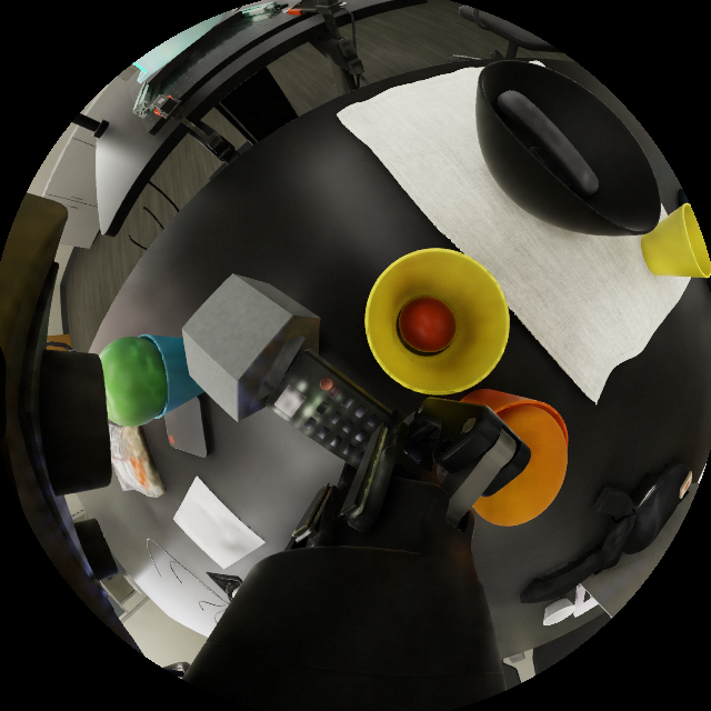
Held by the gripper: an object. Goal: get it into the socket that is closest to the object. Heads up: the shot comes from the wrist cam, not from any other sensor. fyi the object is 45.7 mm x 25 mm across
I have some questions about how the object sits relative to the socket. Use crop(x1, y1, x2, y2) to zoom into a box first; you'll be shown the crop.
crop(200, 290, 420, 510)
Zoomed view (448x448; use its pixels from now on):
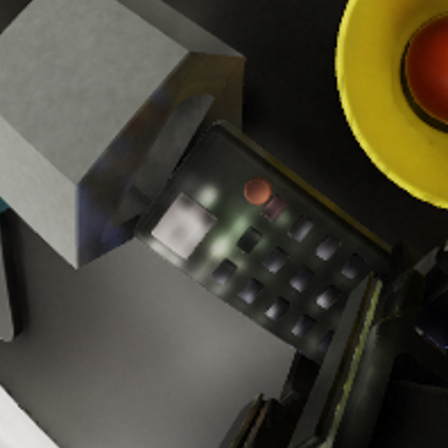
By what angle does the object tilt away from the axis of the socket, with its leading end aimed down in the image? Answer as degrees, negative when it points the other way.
-1
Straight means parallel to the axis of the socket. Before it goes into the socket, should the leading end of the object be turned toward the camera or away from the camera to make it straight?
away
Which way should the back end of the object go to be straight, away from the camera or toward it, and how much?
Toward the camera, 14 degrees.
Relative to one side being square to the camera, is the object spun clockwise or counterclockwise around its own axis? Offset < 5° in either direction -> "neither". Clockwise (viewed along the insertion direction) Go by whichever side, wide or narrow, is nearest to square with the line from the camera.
Counterclockwise
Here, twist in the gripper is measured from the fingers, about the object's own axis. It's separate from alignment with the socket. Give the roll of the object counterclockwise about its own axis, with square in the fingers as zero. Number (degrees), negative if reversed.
-12
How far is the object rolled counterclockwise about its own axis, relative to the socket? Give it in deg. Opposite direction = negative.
-12
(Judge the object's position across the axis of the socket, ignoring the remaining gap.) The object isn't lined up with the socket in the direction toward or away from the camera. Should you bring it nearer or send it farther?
Nearer
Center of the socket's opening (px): (162, 160)
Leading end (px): (175, 172)
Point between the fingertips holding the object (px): (370, 308)
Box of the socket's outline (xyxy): [112, 93, 215, 227]
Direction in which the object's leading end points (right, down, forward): [-0.78, -0.62, -0.12]
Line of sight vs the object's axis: 87°
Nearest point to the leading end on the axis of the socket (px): (171, 167)
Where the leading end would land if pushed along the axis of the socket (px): (167, 165)
